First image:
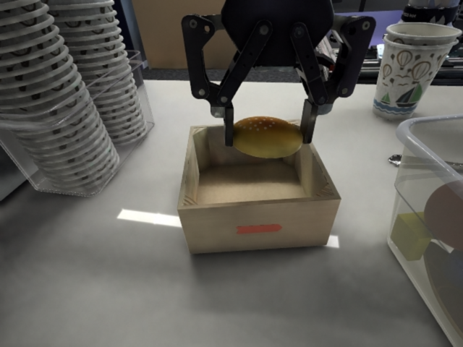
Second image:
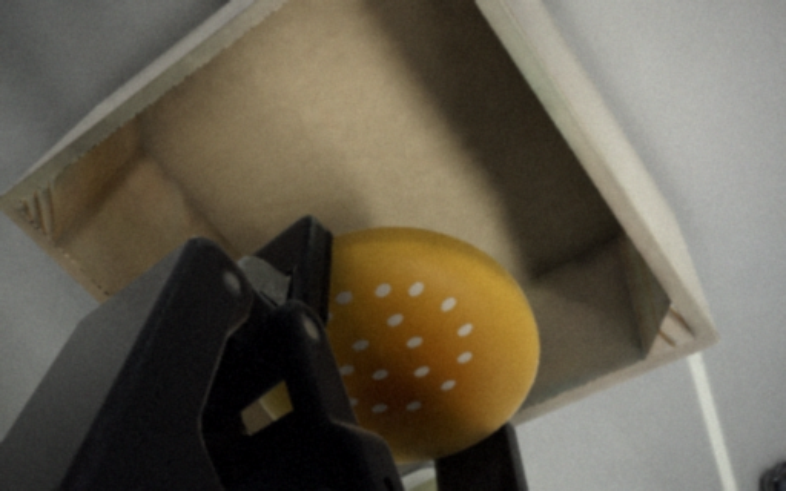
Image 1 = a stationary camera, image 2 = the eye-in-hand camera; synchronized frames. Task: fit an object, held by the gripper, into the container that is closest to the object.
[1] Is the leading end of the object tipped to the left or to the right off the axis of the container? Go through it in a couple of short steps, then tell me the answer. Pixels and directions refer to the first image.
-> Leading end at (265, 140)
10 mm back along its center line: (266, 131)
If it were straight, that would be at (265, 131)
The difference has a component of 0.8 px to the right
At about 1.07 px/mm, that's 0.8 / 1.07 = 0.7 mm
Its tail end leans asin(0.7 / 10) = 4° that way, so its leading end points to the left
Final answer: Left
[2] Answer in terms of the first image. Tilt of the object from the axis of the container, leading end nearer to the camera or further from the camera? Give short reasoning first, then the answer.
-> If it were straight, the object would be seen about 57° from end-on
It's seen about 63° from end-on
Its tail end leans 63 - 57 = 6° further from the camera, so its leading end points nearer to the camera
Final answer: Nearer
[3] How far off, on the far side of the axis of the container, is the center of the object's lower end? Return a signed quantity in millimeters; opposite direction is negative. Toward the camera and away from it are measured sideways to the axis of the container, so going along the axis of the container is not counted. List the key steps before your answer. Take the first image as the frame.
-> The first image: leading end at (265, 140), container at (250, 155)
The second image: leading end at (392, 340), container at (353, 271)
Let g be the gap along the axis, d the offset away from the first image's camera, and s the offset to the right in the first image
s ≈ 14.1 mm
In the first image it looks 14.1 mm out along the axis: 0.8 g + 0.6 d - 0.02 s = 14.1
In the second image it looks 13.5 mm out along the axis: 0.59 g - 0.55 d + 0.58 s = 13.5
Solving: g = 14.0 mm, d = 5.3 mm
Final answer: 5.3
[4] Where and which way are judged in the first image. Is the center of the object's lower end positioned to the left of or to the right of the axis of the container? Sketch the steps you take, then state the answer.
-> Leading end at (265, 140), container at (250, 155)
Gap along the axis ≈ 14.0 mm
Pushed straight in, it lands at (264, 152)
Its miss has a component of 14.2 px to the right
Scale that way ≈ 1.01 px/mm
Offset = 14.2 / 1.01 = 14.1 mm
Final answer: Right
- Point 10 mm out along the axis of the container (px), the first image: (250, 147)
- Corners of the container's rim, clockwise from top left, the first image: (193, 127), (297, 120), (334, 196), (181, 206)
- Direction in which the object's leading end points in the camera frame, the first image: [-0.03, 0.82, 0.58]
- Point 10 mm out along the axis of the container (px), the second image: (346, 295)
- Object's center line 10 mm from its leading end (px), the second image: (392, 369)
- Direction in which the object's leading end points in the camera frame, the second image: [0.00, -0.56, 0.83]
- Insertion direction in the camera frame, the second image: [0.12, -0.54, 0.83]
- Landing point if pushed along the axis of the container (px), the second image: (398, 305)
